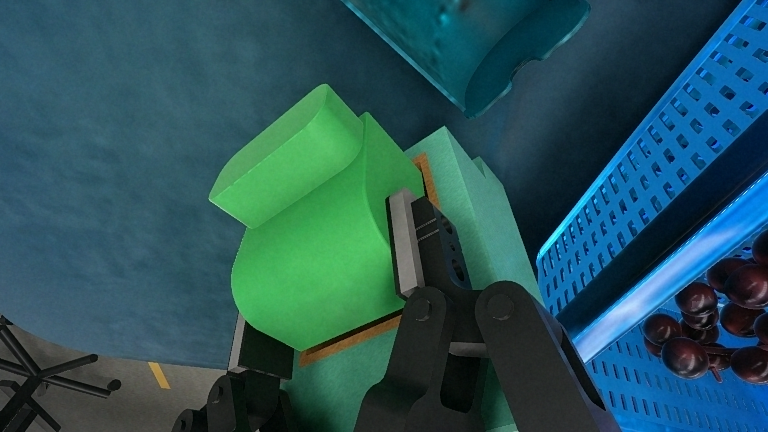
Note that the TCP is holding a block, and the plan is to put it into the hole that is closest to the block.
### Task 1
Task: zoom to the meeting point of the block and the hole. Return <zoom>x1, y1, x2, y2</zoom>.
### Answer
<zoom>150, 22, 560, 432</zoom>
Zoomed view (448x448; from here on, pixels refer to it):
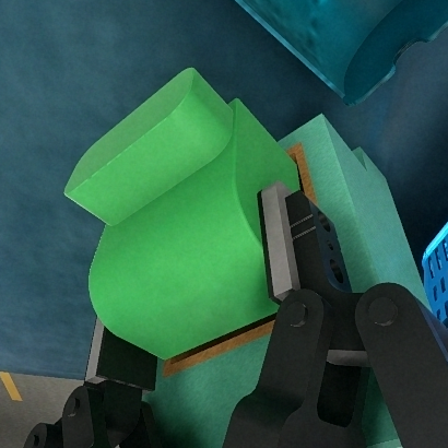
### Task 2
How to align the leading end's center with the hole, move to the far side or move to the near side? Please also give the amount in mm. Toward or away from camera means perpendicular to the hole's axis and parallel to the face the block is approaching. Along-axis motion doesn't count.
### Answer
5 mm to the far side
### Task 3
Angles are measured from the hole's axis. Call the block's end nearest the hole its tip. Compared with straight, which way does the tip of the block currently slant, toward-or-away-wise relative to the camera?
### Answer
Toward the camera
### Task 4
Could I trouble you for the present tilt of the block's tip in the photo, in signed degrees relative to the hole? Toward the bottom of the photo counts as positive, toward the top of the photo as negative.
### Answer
+4°
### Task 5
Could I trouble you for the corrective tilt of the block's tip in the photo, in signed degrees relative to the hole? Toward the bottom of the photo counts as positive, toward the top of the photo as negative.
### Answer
-4°
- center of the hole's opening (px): [236, 252]
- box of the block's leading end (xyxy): [163, 163, 315, 360]
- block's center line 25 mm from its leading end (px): [187, 218]
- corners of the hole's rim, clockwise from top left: [177, 224], [294, 152], [329, 295], [170, 365]
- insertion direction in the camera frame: [0.60, 0.49, 0.63]
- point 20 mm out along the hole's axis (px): [201, 228]
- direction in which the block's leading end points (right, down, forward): [0.61, 0.57, 0.55]
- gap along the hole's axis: 4 mm
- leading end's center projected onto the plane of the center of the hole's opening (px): [241, 260]
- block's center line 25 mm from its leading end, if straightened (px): [187, 224]
